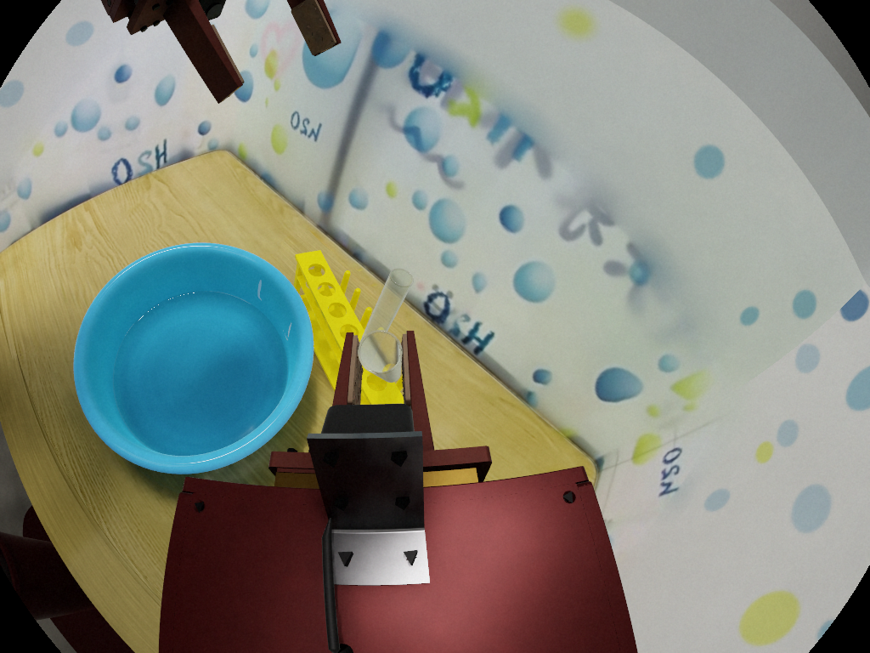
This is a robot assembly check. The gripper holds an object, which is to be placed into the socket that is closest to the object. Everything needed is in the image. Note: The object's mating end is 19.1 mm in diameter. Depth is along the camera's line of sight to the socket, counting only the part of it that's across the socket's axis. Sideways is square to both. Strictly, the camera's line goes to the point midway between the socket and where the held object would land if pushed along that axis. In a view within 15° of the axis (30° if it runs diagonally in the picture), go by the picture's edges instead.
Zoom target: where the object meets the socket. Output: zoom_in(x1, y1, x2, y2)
zoom_in(330, 300, 430, 400)
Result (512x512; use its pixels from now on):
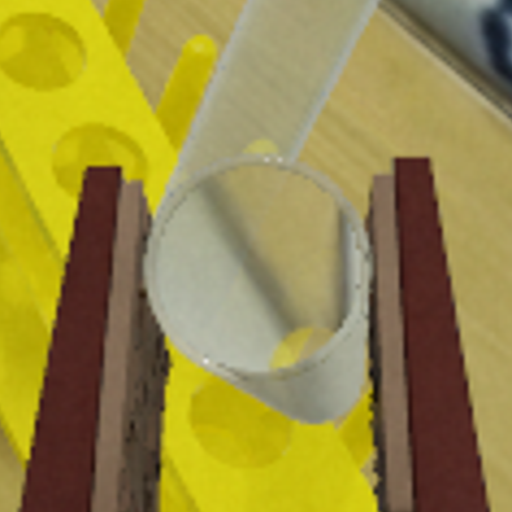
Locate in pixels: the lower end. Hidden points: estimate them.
[314, 375]
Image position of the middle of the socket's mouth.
[241, 419]
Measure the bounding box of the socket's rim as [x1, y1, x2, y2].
[188, 371, 293, 469]
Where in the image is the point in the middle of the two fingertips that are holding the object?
[263, 254]
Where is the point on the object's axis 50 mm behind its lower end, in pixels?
[307, 362]
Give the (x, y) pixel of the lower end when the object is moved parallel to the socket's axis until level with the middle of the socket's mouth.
[300, 397]
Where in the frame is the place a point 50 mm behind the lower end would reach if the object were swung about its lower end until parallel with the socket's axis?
[398, 243]
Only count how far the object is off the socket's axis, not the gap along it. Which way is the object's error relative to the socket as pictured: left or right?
Right
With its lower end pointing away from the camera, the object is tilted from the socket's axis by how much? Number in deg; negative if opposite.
32
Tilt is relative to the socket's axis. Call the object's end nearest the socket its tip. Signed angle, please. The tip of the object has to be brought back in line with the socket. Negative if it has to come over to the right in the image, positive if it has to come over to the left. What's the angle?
3°
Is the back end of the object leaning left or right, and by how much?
Left, 3°
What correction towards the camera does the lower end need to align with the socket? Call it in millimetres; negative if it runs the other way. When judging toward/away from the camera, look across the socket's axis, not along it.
12
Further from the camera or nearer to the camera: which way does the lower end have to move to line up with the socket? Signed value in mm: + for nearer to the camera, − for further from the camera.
12
